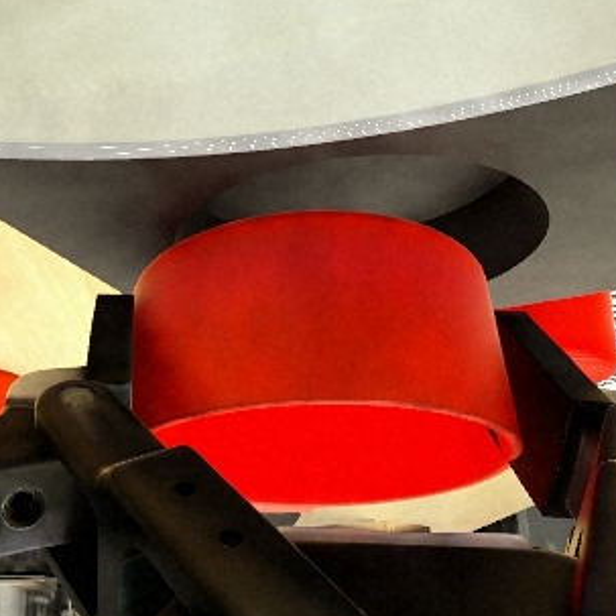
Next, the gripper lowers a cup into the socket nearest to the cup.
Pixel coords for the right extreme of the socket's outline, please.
(545, 235)
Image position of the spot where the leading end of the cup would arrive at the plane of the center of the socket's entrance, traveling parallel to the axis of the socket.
(300, 244)
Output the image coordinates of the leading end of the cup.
(302, 294)
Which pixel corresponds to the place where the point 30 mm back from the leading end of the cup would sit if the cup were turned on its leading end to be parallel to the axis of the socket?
(311, 439)
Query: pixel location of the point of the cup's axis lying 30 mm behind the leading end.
(311, 435)
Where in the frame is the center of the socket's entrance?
(353, 249)
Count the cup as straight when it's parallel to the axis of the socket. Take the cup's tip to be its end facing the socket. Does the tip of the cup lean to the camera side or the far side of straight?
It leans to the far side, by 4°.
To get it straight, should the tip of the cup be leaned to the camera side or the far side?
Lean it 4° to the camera side.
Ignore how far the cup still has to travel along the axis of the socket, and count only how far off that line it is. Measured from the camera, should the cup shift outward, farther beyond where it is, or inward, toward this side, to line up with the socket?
Outward
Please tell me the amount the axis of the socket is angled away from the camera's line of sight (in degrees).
66°
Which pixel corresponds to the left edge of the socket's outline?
(176, 261)
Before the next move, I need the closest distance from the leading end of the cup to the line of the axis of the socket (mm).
11.7 mm
